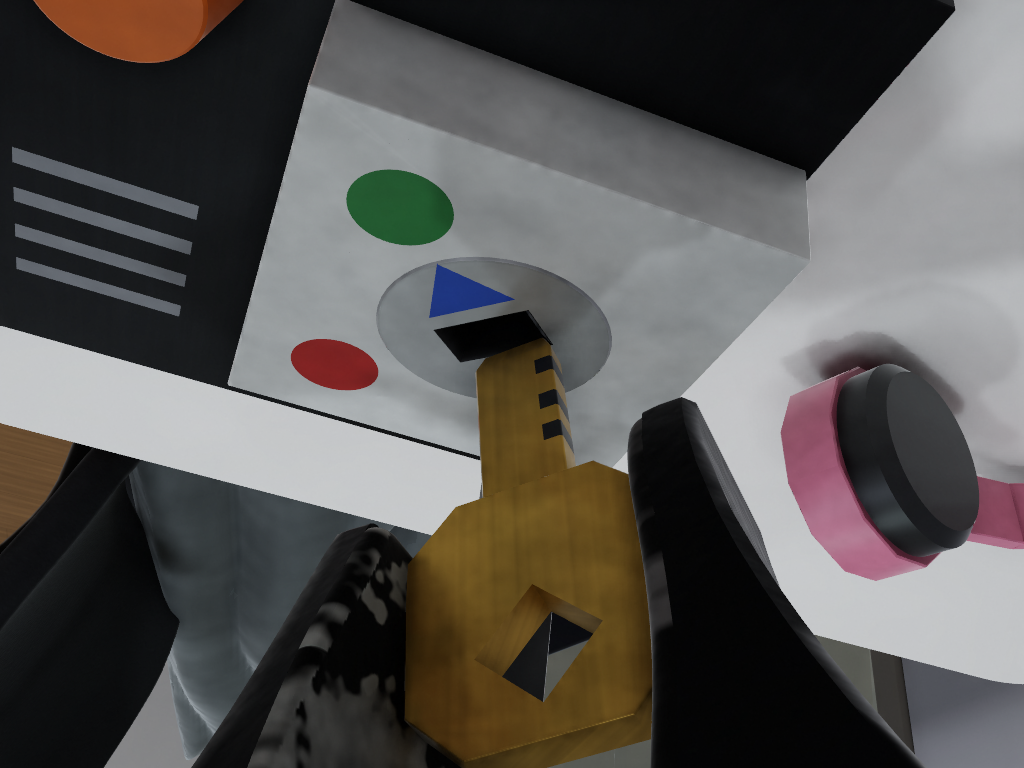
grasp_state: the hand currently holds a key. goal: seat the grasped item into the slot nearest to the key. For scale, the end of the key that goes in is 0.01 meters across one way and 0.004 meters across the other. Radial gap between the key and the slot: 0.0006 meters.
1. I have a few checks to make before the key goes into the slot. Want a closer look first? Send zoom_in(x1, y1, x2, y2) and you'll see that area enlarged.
zoom_in(330, 250, 720, 640)
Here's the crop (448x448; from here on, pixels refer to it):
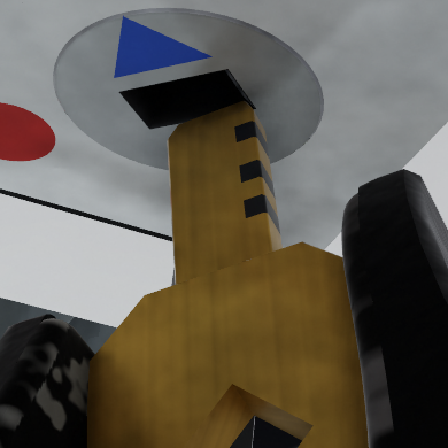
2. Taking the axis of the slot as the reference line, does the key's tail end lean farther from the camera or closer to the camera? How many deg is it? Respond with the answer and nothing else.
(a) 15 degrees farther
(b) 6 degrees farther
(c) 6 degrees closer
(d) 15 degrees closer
d
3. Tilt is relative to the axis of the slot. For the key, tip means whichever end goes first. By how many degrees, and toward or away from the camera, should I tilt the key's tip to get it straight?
15 degrees, toward the camera.
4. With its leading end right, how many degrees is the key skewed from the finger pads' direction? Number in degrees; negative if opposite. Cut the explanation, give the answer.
-2
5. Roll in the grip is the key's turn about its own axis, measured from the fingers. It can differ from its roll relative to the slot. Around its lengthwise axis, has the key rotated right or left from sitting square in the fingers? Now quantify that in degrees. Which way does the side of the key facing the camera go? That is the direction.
right, 4 degrees
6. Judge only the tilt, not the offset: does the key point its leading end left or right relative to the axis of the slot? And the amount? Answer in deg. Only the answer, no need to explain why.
left, 9 degrees
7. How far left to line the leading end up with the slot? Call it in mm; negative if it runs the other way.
3.2
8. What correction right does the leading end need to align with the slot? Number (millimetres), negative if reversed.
-3.2
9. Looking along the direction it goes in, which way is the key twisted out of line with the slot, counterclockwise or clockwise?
It's twisted 2° clockwise out of line.
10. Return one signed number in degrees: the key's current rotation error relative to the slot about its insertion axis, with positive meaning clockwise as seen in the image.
2
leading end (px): (214,118)
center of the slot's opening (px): (187,100)
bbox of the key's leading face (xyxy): [170, 94, 257, 141]
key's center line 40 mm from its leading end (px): (245,423)
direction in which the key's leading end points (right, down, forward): [-0.06, -0.67, 0.74]
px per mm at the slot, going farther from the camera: 5.4
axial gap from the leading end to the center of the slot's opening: 2.4 mm
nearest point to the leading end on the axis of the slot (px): (184,117)
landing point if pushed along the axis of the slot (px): (216,100)
